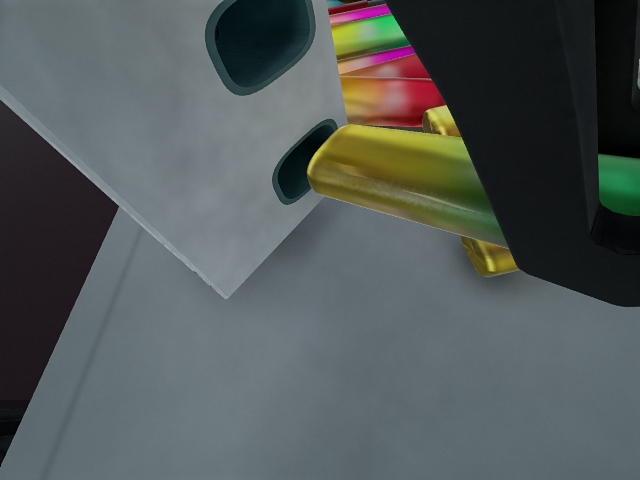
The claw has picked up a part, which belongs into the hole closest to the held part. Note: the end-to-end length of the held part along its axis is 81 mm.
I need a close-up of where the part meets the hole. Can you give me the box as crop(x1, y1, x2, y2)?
crop(190, 30, 520, 360)
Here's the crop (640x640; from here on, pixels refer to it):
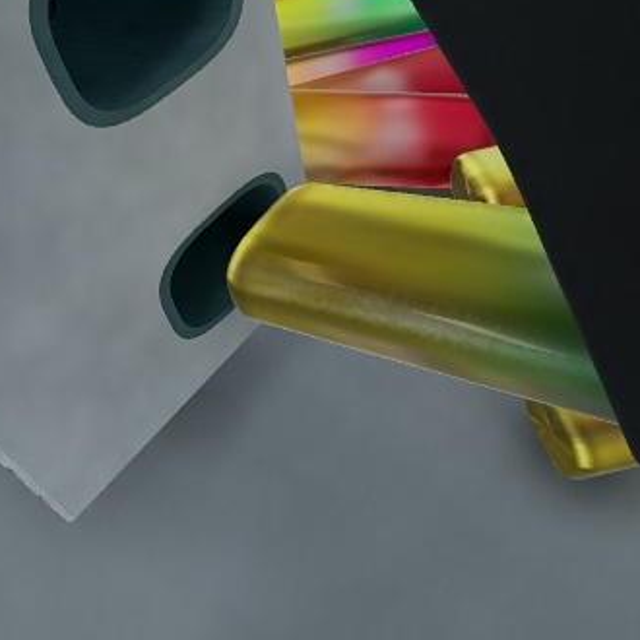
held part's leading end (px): (267, 246)
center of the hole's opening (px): (232, 256)
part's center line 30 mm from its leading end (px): (503, 293)
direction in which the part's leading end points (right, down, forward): [-0.80, -0.31, 0.52]
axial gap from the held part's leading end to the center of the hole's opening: 8 mm
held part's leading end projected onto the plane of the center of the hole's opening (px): (222, 233)
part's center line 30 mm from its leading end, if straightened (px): (491, 315)
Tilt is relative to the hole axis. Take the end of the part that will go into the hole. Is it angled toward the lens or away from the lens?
Toward the lens
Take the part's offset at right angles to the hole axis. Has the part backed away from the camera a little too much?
No
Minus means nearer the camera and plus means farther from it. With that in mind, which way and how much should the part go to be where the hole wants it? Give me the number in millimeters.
+3 mm
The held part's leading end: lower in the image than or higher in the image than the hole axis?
higher
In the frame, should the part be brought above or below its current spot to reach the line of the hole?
Below
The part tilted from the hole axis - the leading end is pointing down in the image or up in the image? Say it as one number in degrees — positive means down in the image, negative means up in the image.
5
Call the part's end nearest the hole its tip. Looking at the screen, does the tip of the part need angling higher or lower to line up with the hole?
Higher
